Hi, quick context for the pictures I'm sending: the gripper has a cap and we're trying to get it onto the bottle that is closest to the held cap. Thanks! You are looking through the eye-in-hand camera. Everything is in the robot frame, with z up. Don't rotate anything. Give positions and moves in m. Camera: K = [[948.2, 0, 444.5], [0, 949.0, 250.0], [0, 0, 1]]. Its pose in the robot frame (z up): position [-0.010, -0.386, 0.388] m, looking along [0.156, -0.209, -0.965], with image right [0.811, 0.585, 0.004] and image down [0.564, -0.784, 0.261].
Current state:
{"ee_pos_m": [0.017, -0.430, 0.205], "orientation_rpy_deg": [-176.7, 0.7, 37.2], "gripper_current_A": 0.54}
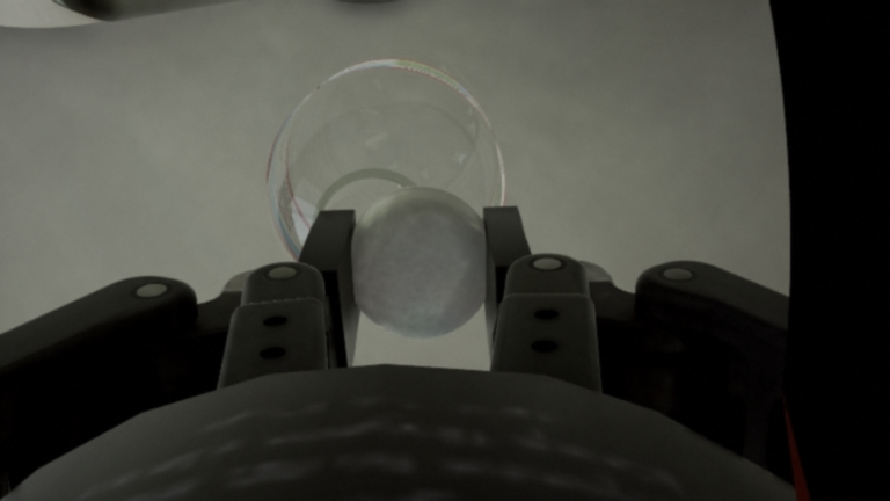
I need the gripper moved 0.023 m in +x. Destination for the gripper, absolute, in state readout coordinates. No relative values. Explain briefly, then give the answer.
Now at [0.017, -0.430, 0.205]
Move by [0.023, 0.000, 0.000]
x: 0.017 + 0.023 = 0.040
y: -0.430 + 0.000 = -0.430
z: 0.205 + 0.000 = 0.205
Answer: [0.040, -0.430, 0.205]

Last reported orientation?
[-176.7, 0.7, 37.2]
